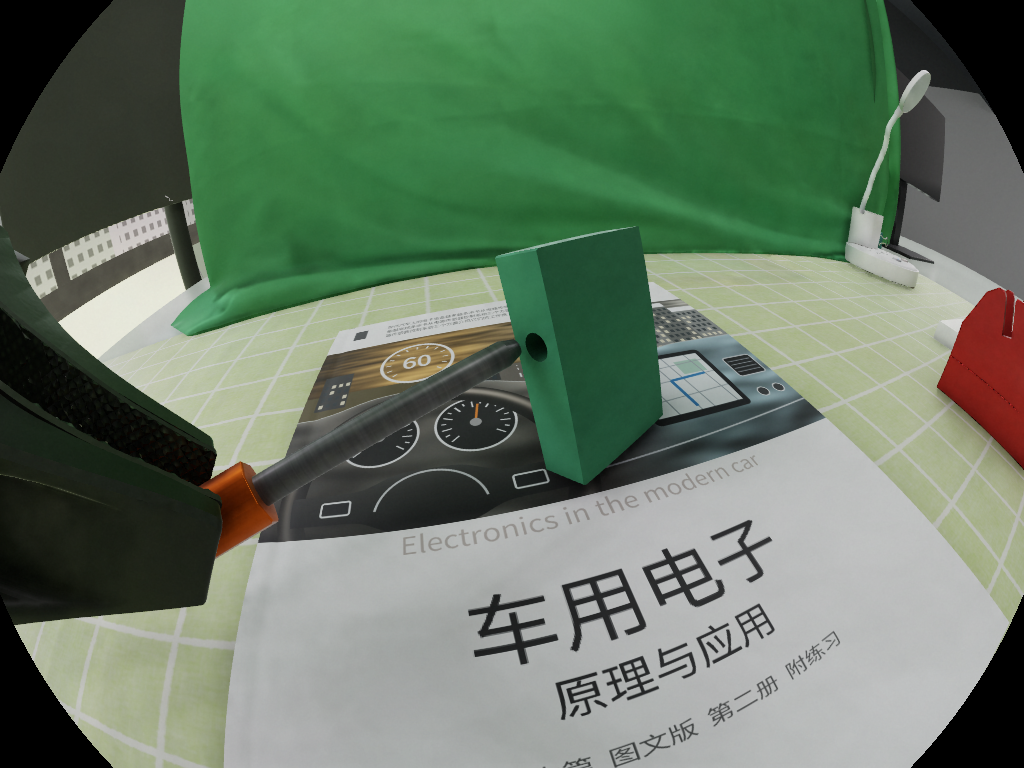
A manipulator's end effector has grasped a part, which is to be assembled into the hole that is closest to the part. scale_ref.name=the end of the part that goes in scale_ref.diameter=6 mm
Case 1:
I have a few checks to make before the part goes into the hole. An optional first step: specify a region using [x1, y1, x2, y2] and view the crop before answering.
[400, 290, 590, 480]
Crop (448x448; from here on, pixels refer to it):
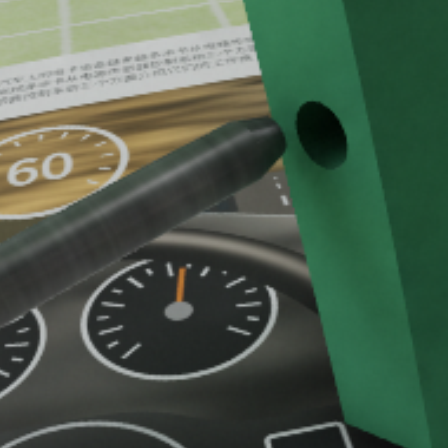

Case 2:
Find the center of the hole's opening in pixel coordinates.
(321, 135)

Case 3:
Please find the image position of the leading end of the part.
(272, 135)

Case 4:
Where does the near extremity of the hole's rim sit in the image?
(342, 125)

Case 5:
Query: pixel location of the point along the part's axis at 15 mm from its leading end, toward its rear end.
(141, 207)

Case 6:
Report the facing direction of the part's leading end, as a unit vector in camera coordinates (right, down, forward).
[0.76, -0.45, 0.47]

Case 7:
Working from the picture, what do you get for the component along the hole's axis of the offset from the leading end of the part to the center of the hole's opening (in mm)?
2.5

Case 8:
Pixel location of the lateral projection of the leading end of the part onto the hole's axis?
(301, 145)

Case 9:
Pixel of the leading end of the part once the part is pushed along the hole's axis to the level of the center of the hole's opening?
(292, 126)

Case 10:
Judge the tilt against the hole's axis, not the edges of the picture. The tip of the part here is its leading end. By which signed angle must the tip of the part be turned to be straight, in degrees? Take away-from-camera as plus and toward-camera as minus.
+4°

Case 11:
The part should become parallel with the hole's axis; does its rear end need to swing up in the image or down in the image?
Up

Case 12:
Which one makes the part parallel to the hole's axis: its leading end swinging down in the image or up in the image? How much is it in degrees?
2° down

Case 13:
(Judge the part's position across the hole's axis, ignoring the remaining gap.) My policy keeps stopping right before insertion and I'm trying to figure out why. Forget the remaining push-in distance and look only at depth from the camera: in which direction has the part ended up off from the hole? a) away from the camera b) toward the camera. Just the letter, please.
a
